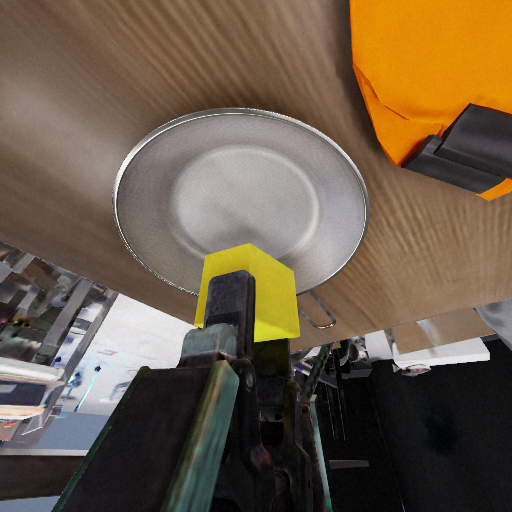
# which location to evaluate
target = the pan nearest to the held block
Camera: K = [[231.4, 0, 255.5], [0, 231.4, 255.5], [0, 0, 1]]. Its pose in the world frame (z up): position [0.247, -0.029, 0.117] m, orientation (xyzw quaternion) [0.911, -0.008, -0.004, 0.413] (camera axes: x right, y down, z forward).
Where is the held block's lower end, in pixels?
[251, 263]
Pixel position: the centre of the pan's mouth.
[242, 242]
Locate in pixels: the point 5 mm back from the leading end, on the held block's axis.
[251, 270]
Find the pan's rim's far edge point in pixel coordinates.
[241, 301]
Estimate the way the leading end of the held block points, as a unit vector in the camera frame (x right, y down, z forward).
[0.01, -0.81, 0.58]
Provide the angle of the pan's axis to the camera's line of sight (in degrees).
46°
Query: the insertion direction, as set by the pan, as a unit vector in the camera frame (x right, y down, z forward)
[0.00, -0.75, 0.66]
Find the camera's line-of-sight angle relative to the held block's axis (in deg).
56°
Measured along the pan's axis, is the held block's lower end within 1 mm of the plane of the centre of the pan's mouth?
No
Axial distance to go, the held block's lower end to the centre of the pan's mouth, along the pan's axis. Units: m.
0.006 m
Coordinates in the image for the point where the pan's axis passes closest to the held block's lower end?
[242, 250]
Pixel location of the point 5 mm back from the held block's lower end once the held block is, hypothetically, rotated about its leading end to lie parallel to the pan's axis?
[251, 270]
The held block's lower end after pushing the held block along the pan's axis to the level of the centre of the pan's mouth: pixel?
[251, 255]
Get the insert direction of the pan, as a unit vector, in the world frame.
[0.00, 0.00, -1.00]
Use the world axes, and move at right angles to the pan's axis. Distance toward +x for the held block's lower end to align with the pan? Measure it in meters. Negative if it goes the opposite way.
-0.005
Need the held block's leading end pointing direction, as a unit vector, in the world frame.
[0.01, 0.10, -1.00]
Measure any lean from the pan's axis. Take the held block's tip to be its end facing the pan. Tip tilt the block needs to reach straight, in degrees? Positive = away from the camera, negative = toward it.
+6°
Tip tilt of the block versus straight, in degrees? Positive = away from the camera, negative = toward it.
-6°
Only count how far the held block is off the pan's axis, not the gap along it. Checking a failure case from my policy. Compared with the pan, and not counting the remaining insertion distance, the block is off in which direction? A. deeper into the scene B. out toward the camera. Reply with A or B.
A
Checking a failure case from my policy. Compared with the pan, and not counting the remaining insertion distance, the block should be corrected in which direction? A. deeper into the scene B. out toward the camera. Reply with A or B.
B
